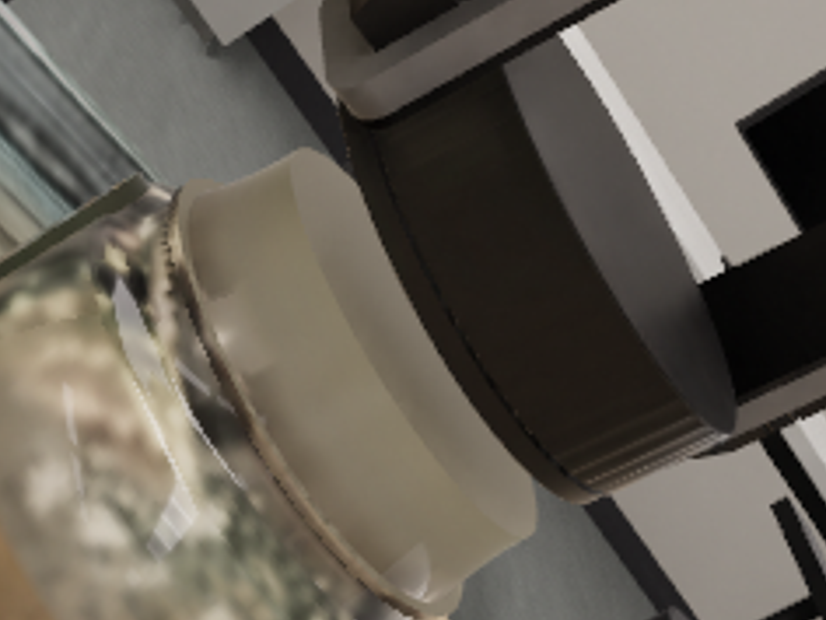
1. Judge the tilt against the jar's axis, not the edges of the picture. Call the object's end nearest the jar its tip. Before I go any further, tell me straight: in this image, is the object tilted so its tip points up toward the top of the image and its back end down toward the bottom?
Yes
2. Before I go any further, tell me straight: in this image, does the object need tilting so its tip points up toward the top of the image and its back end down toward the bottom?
No
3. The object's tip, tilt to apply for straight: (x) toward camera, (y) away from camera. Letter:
x
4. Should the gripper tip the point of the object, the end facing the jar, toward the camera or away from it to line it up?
Toward the camera
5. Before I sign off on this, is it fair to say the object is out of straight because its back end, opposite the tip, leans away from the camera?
No
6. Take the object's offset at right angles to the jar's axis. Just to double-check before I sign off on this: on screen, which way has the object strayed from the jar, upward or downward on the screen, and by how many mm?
Upward, 3.5 mm
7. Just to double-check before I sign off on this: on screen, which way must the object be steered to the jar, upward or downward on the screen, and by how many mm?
Downward, 3.5 mm
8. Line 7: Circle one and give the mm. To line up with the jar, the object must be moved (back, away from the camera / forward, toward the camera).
Forward, toward the camera, 4.4 mm
